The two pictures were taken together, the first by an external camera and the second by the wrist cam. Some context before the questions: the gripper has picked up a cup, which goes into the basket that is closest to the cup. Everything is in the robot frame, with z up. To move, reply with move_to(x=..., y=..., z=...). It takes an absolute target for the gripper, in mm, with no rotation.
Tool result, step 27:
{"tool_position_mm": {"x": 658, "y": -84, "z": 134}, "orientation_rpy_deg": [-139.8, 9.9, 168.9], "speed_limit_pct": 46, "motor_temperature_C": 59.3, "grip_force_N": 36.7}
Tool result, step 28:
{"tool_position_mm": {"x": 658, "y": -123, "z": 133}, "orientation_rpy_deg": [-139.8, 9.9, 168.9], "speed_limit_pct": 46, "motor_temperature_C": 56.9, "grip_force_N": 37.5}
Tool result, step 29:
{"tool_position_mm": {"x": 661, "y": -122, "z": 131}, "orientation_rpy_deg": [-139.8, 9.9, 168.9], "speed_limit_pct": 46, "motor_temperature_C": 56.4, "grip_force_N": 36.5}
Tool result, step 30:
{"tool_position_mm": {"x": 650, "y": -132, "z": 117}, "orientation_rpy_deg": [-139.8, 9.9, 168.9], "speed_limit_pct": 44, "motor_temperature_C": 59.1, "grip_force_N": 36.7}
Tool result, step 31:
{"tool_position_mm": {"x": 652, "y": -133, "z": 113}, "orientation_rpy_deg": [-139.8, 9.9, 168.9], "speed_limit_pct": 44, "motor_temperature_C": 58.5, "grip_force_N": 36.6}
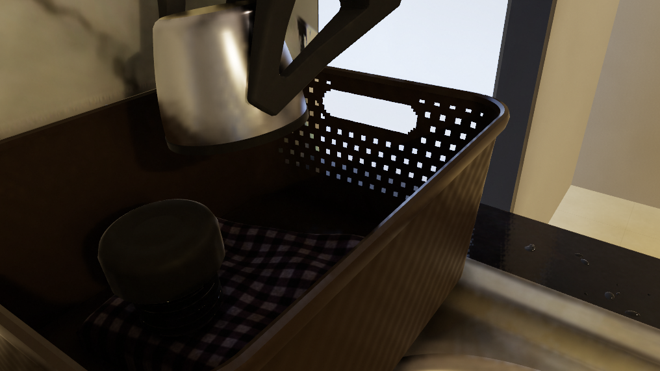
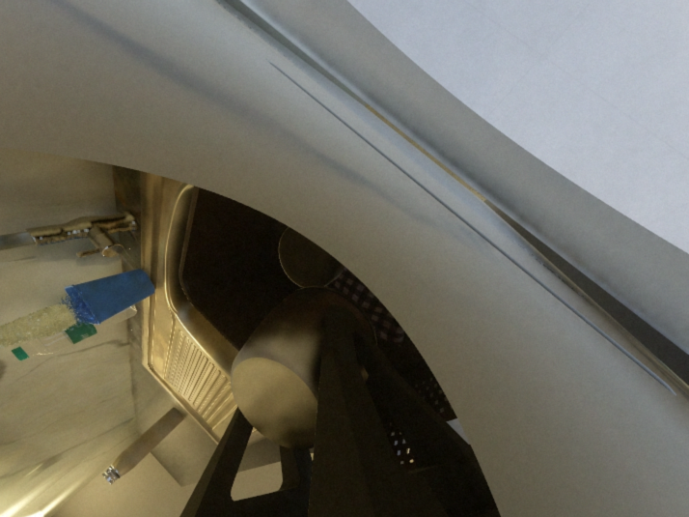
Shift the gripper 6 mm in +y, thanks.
move_to(x=652, y=-127, z=113)

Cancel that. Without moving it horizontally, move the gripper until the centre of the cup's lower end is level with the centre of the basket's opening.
move_to(x=652, y=-133, z=107)

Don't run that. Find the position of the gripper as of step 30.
{"x": 650, "y": -132, "z": 117}

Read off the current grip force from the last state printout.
36.6 N
